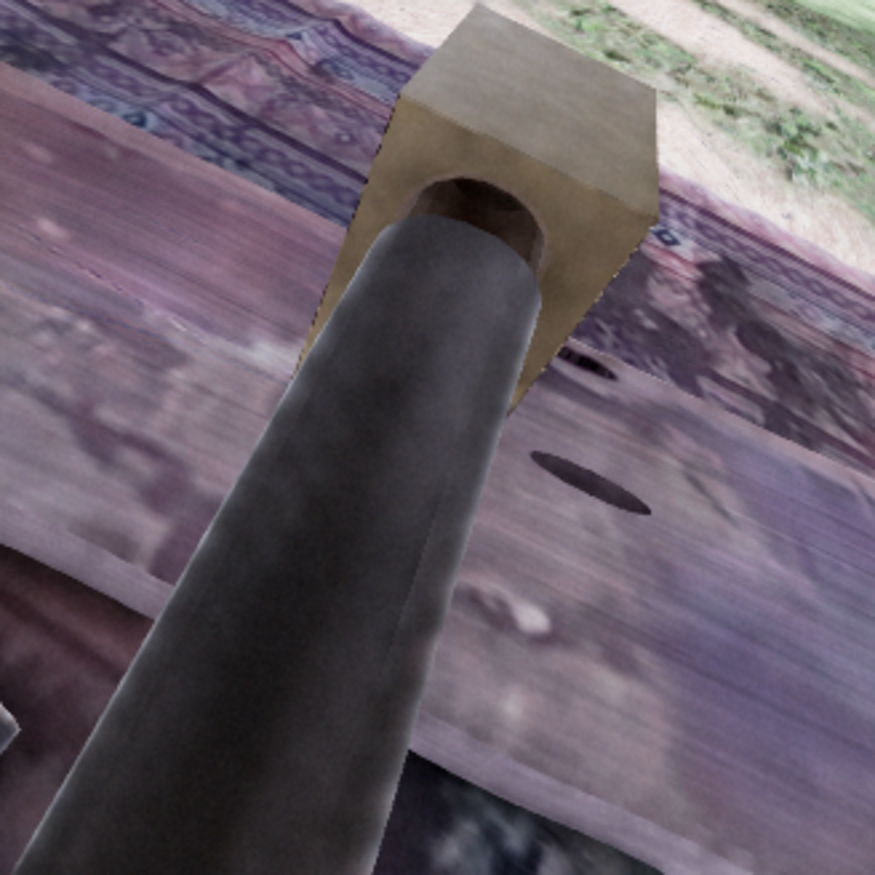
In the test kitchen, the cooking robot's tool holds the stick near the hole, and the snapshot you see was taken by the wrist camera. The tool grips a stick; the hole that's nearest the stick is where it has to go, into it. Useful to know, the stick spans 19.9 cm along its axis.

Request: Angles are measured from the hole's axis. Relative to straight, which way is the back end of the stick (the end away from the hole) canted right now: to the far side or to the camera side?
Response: Far side
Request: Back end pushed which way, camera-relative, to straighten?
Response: Toward the camera.
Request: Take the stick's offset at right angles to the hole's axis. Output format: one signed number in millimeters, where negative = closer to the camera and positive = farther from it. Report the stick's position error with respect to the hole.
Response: -10.6
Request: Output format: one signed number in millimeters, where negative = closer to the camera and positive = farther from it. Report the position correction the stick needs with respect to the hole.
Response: 10.6
